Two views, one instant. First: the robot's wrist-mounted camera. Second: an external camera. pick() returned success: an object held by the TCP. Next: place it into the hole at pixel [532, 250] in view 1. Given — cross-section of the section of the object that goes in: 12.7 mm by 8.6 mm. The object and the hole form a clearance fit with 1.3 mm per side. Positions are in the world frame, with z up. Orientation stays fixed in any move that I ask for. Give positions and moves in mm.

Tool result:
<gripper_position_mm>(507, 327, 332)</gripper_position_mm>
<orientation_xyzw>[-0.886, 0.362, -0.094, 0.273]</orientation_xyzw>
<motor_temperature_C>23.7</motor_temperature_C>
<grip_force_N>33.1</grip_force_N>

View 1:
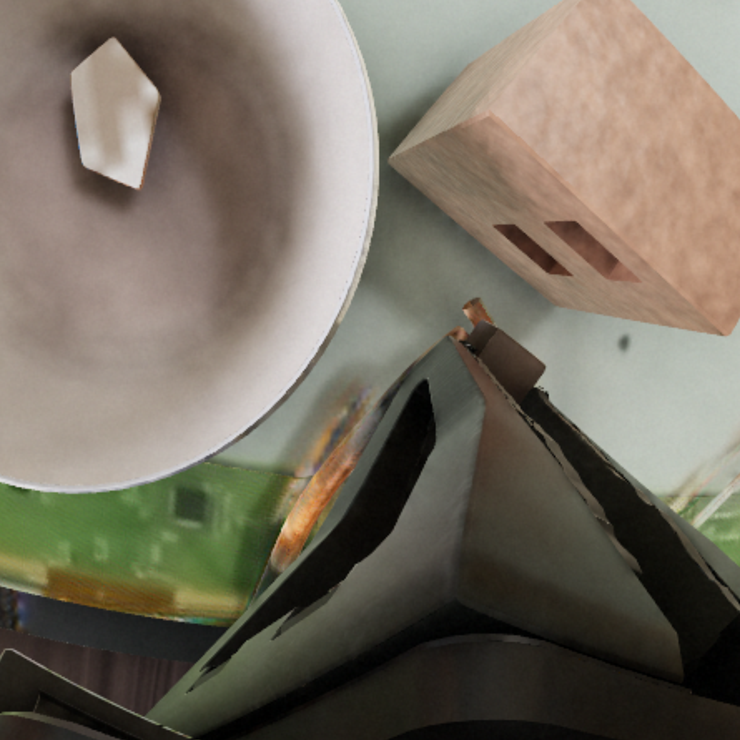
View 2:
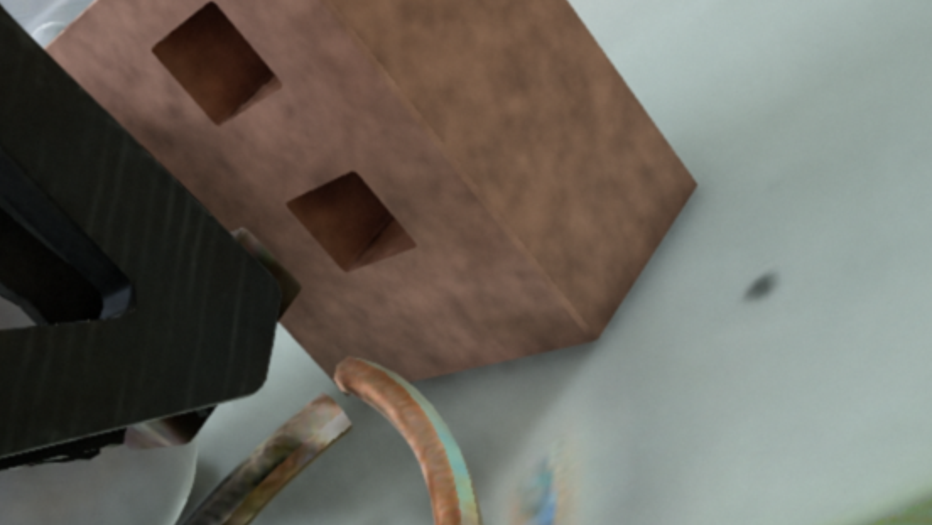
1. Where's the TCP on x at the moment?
507 mm
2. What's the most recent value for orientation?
[-0.886, 0.362, -0.094, 0.273]
